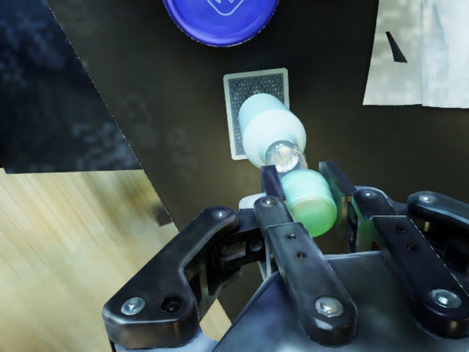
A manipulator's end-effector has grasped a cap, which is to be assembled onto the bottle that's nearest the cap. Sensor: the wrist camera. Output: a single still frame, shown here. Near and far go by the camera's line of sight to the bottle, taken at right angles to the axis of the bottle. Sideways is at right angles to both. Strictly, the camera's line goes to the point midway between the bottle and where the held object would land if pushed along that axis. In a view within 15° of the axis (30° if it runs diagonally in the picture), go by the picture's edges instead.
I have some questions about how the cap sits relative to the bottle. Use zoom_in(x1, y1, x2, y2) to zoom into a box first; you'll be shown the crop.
zoom_in(240, 120, 350, 230)
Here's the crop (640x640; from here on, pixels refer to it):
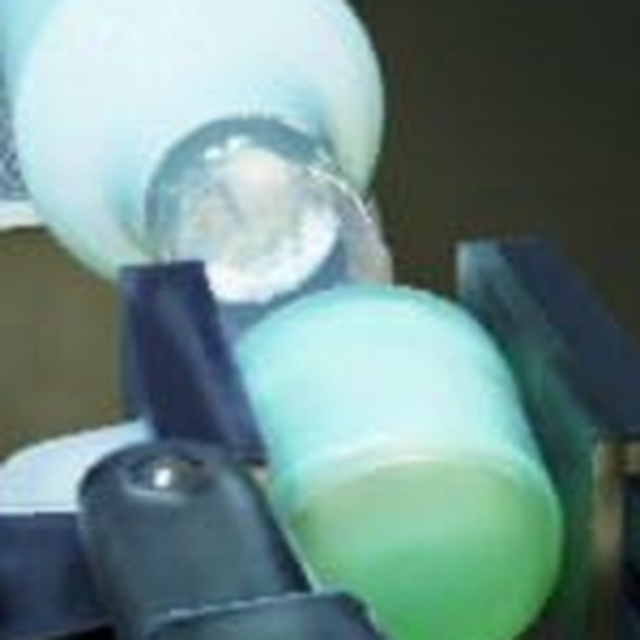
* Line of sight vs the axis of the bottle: 24 degrees
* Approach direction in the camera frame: [-0.03, -0.37, 0.93]
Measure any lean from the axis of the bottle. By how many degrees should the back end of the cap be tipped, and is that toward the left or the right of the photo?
6°, toward the right.
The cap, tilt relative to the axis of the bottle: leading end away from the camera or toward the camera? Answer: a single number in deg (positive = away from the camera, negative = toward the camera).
-9
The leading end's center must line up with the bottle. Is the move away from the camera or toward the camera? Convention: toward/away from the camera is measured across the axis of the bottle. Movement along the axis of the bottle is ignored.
Away
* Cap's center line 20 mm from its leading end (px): (403, 567)
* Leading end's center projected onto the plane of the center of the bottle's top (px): (291, 293)
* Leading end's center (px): (354, 413)
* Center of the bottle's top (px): (296, 309)
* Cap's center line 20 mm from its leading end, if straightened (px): (412, 524)
